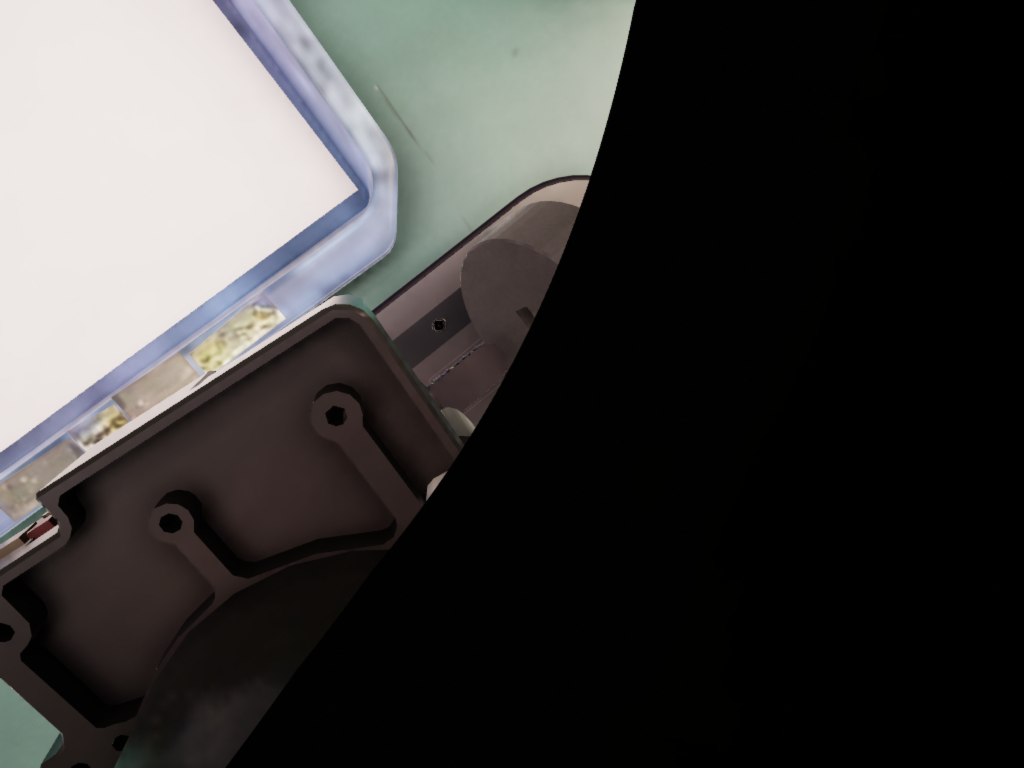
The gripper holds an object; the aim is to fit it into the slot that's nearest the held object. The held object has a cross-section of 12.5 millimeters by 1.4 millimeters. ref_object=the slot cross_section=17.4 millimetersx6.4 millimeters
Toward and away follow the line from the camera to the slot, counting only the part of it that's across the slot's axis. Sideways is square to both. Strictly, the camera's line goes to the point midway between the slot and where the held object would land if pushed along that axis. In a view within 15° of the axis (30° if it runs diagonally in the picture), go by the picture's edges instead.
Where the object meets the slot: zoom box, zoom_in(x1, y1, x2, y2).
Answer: zoom_in(410, 240, 600, 430)
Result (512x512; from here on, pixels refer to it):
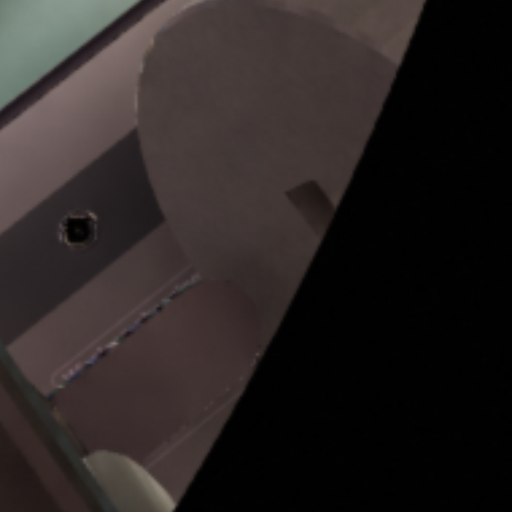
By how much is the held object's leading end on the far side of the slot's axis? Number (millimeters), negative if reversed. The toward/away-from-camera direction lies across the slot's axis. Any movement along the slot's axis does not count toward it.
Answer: 11.3
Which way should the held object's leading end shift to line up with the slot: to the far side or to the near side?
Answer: Near side
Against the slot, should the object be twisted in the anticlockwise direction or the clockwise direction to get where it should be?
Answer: anticlockwise
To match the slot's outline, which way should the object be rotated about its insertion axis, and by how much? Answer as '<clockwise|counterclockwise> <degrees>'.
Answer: counterclockwise 8
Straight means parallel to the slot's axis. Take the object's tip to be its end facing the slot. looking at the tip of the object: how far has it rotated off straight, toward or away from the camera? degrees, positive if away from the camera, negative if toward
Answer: -5°
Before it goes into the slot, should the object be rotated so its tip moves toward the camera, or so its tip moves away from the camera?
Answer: It should be rotated so its tip moves away from the camera.
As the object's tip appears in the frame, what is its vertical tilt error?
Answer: Tip tilted down
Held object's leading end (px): [250, 301]
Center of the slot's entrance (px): [346, 247]
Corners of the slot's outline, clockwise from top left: [284, 192], [313, 178], [408, 303], [377, 314]
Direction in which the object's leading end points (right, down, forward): [0.70, -0.60, 0.39]
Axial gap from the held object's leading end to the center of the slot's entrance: 7.1 mm
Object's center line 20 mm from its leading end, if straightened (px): [135, 411]
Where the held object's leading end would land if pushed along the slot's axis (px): [289, 264]
